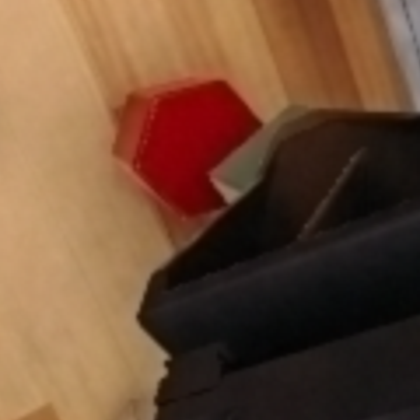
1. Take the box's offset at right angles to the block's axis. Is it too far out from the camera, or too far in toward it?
Too far out from the camera, 10.7 mm.
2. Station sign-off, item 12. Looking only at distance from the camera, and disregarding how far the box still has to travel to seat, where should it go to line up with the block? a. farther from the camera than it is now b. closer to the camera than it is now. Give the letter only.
b
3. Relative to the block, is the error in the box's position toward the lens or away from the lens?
Away from the lens
